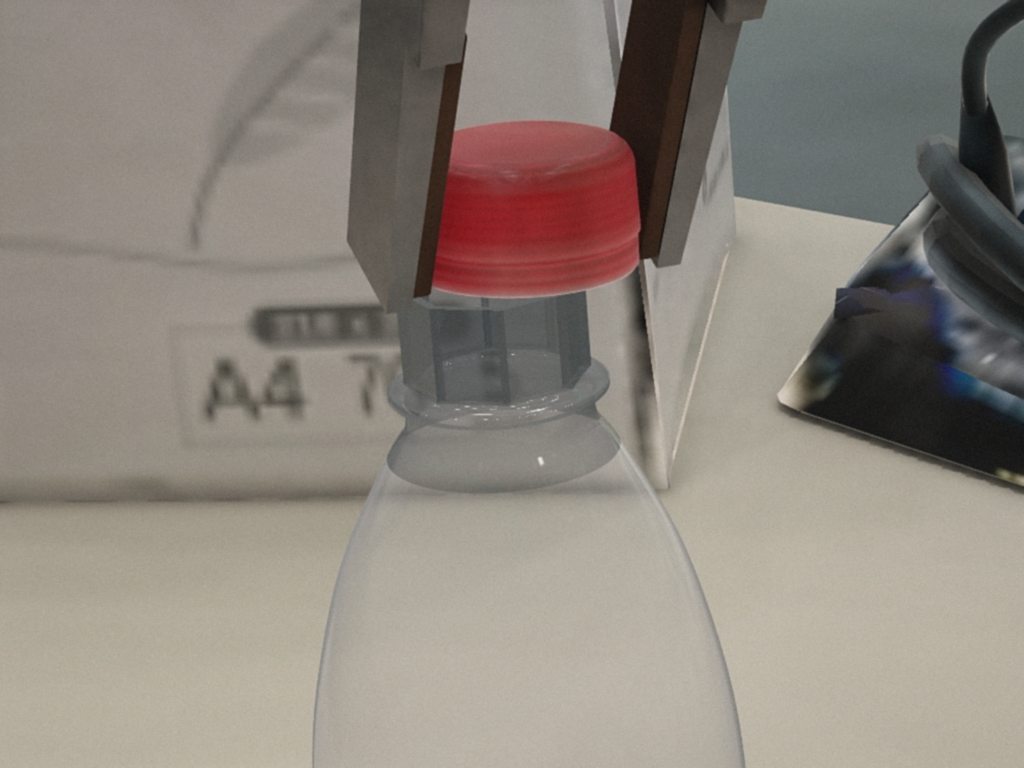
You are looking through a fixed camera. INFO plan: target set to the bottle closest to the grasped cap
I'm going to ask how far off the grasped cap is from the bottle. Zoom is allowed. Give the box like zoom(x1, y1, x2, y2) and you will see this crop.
zoom(230, 0, 730, 500)
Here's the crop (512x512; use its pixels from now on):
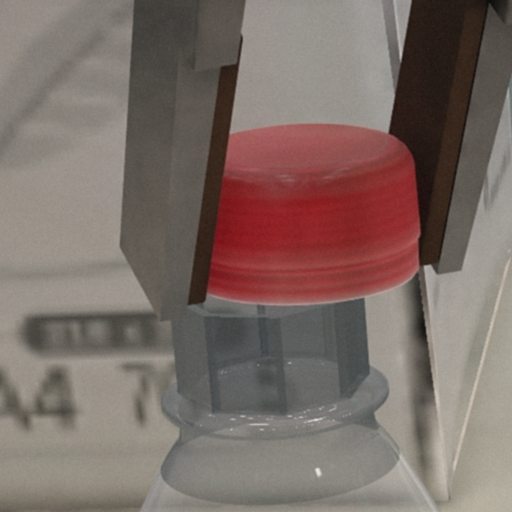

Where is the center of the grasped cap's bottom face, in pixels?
[304, 273]

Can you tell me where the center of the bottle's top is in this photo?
[266, 288]

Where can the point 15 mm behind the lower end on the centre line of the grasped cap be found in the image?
[299, 168]

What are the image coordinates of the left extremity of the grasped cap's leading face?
[189, 280]

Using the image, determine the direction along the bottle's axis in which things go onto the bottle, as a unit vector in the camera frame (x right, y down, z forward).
[0.08, 0.94, 0.33]

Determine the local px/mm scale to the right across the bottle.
7.2

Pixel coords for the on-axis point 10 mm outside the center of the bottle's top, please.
[260, 219]

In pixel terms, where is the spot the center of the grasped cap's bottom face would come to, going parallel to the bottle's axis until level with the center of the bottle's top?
[305, 293]

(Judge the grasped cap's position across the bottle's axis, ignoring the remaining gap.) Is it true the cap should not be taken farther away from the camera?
No

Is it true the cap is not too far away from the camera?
Yes

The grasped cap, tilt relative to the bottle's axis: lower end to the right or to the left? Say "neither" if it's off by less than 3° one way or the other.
neither

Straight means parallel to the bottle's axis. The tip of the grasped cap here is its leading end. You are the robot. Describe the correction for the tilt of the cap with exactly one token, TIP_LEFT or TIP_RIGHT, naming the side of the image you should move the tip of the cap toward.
TIP_RIGHT

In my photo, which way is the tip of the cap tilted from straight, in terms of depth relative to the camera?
Toward the camera
